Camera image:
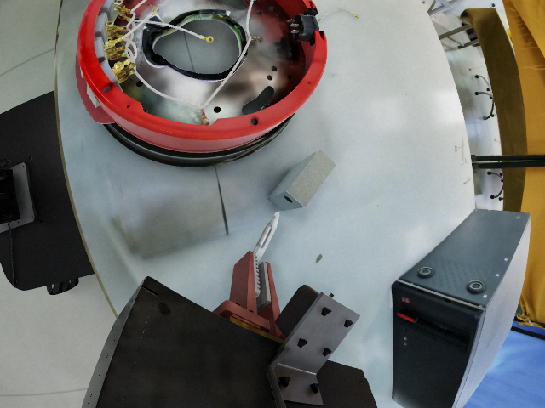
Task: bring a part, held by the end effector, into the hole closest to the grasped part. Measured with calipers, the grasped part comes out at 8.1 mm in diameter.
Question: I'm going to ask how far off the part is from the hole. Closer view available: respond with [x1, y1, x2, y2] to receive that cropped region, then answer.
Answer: [230, 160, 330, 260]
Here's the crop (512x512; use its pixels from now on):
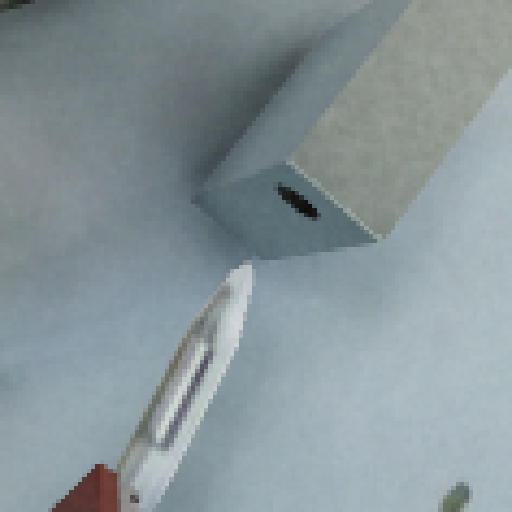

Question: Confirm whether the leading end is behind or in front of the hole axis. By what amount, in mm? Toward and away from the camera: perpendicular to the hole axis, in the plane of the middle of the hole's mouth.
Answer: Can't tell exactly from this view: somewhere between 9.0 mm in front and 3.0 mm behind. I'd look again from closer, or from another side.

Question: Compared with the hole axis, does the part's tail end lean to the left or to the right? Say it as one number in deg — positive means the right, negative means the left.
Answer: 10

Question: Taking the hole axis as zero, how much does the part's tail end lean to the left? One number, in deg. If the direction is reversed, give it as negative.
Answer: -10

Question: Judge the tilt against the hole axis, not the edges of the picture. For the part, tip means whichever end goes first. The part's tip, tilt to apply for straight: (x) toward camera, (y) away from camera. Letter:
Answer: x

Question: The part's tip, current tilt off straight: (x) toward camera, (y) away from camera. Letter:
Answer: y

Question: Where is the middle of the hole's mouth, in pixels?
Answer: (297, 201)

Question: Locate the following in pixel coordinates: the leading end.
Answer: (249, 264)

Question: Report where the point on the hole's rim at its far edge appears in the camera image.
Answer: (292, 207)

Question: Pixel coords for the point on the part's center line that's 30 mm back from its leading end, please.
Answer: (167, 423)

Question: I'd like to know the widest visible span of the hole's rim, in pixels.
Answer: 55 px

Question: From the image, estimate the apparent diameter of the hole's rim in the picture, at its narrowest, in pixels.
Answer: 15 px

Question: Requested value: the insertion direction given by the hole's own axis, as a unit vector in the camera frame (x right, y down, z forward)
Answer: [0.61, -0.77, 0.21]

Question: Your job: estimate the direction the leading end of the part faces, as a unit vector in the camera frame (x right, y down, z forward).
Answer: [0.43, -0.81, 0.41]

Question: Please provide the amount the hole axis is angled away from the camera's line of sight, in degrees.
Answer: 75 degrees

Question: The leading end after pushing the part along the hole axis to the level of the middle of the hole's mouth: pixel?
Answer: (297, 202)
